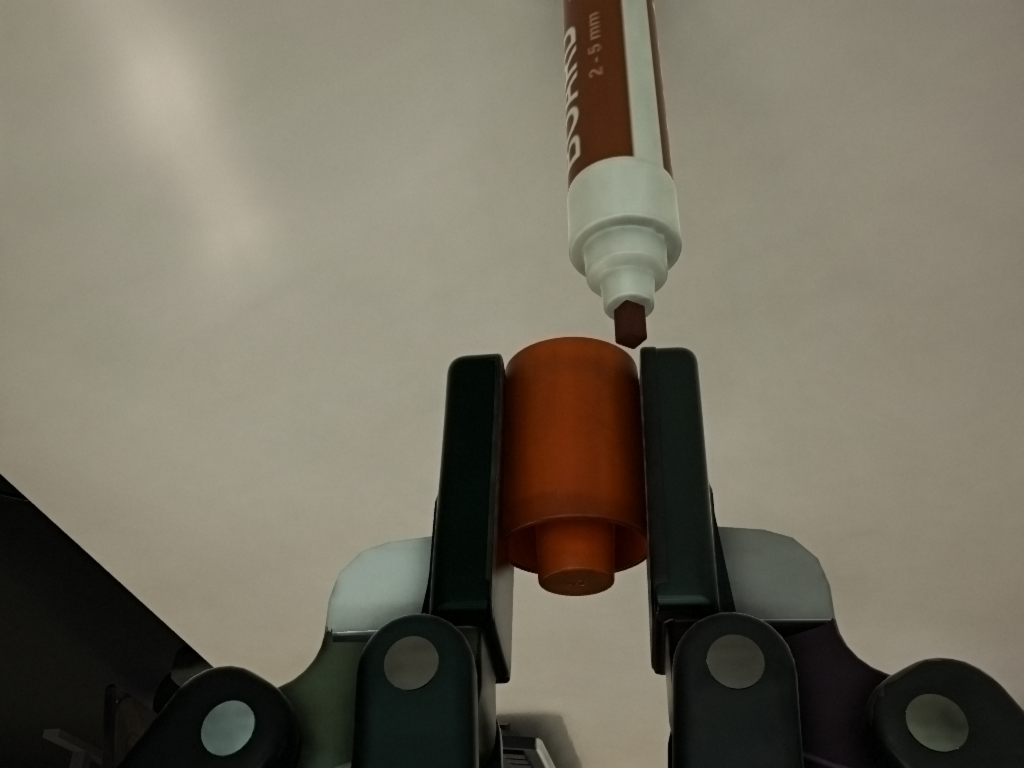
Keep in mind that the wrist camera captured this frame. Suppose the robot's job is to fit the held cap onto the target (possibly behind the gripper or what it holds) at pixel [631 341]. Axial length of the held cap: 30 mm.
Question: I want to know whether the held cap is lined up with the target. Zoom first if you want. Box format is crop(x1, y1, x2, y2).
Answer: crop(360, 270, 760, 670)
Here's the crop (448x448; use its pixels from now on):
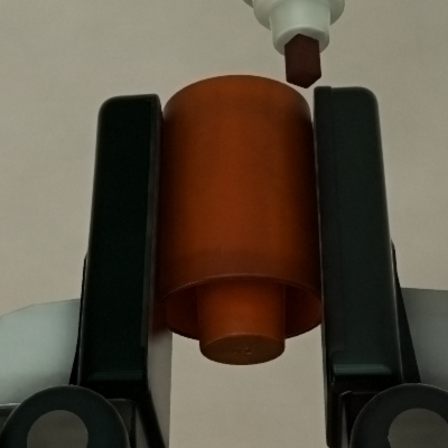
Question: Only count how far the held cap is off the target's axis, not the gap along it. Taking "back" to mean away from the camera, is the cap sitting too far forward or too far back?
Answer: too far forward
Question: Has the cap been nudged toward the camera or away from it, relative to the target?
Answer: Toward it
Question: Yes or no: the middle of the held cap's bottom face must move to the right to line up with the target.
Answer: yes
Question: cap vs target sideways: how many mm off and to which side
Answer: 8.8 mm, left
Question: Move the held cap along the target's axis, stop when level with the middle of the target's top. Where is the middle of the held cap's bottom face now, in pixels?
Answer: (233, 43)
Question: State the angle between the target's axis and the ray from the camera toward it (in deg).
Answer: 56
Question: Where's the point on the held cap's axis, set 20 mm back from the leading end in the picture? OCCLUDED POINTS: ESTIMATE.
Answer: (240, 265)
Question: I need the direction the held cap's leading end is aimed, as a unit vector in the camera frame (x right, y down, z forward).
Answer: [0.01, -0.85, 0.53]
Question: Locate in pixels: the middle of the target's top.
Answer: (304, 80)
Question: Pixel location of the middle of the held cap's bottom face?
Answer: (236, 115)
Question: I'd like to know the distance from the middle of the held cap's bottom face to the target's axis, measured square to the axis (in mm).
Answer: 12.7
